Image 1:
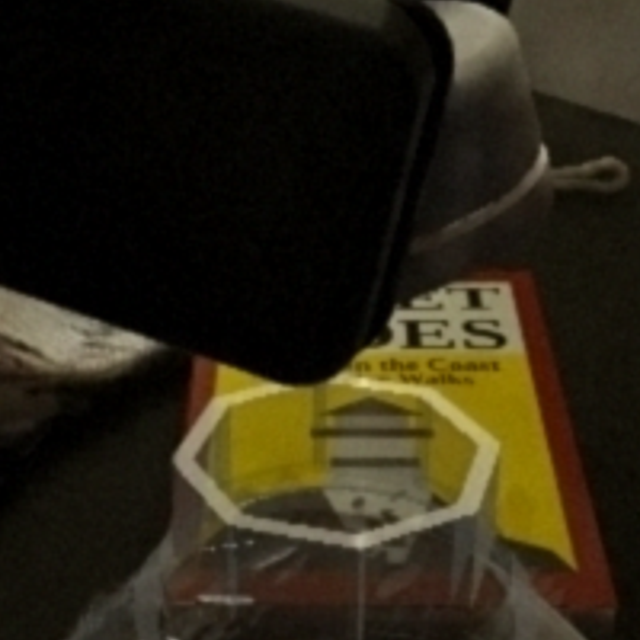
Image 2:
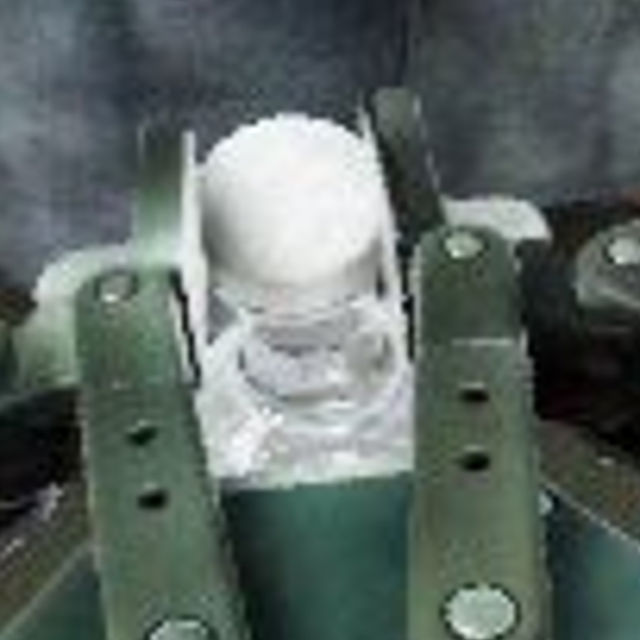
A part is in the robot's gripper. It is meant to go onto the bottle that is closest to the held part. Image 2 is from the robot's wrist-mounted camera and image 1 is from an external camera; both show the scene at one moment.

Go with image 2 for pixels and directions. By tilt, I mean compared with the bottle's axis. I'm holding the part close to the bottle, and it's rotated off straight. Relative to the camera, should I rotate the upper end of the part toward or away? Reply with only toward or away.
away
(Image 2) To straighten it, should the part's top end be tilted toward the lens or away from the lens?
Away from the lens, 15 degrees.
